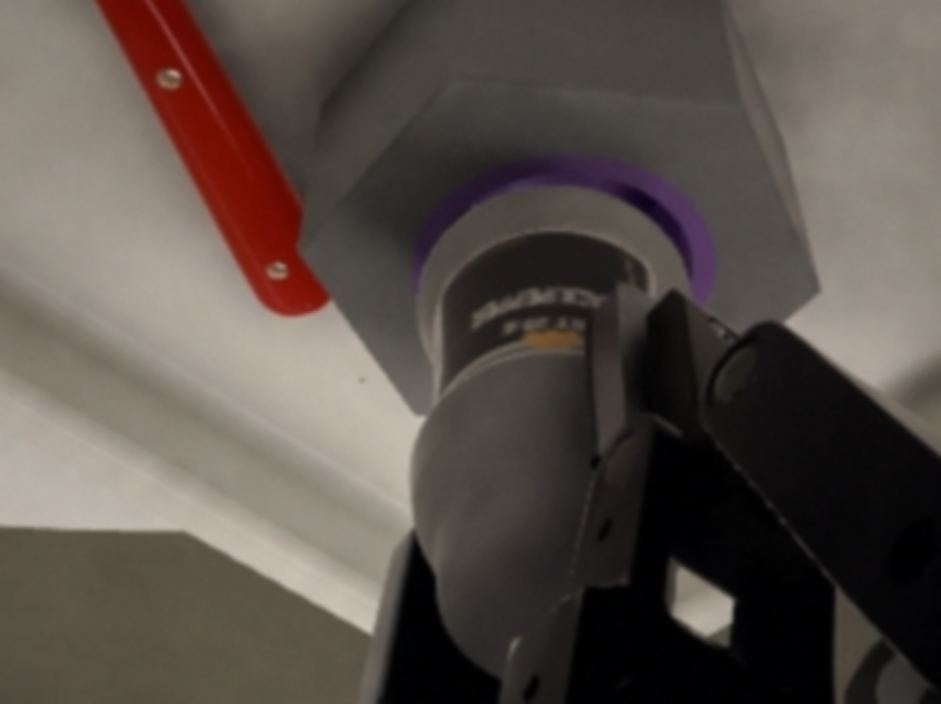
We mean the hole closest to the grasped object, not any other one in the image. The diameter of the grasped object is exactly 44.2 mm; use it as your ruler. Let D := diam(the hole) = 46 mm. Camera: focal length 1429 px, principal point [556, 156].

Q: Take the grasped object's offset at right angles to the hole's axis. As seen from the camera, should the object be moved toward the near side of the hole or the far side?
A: far
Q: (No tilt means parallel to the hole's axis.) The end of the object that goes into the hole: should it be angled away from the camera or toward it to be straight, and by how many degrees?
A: Toward the camera, 13.7°
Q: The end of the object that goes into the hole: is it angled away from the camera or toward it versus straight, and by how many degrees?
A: Away from the camera, 13.7°
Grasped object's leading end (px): [554, 305]
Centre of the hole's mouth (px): [564, 273]
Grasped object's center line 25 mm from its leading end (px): [555, 392]
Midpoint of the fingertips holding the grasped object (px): [555, 439]
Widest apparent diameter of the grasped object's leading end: 273 px
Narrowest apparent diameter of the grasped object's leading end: 235 px
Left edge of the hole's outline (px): [435, 279]
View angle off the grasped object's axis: 30.7 degrees
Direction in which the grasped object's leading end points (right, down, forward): [0.00, -0.42, 0.91]
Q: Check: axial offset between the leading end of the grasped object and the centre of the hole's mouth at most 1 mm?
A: No
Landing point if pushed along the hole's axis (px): [551, 224]
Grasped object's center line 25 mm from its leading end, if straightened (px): [559, 423]
